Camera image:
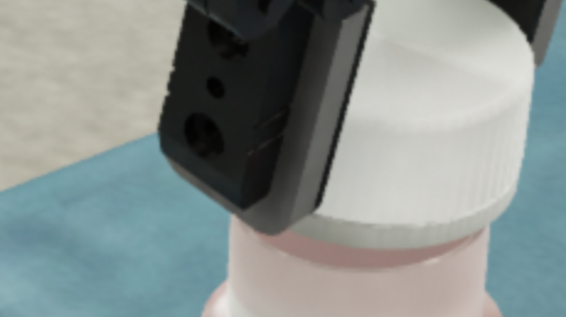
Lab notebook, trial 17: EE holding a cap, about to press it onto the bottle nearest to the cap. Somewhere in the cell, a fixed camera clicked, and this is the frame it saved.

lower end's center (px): [364, 162]
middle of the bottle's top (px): [361, 201]
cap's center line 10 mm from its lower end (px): [372, 100]
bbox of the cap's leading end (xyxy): [211, 79, 516, 250]
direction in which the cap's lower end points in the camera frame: [-0.10, 0.83, 0.55]
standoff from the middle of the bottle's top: 3.5 mm
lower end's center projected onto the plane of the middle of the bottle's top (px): [363, 184]
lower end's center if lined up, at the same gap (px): [362, 179]
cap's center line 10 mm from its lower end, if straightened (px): [367, 98]
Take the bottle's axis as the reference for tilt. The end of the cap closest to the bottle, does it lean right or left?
It leans left.
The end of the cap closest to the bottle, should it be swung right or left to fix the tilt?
It should be swung right.
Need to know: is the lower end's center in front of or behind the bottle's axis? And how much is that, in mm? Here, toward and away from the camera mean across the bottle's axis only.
4.4 mm behind
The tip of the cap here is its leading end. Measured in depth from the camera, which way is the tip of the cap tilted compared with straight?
Away from the camera
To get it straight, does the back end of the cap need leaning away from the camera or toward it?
Away from the camera
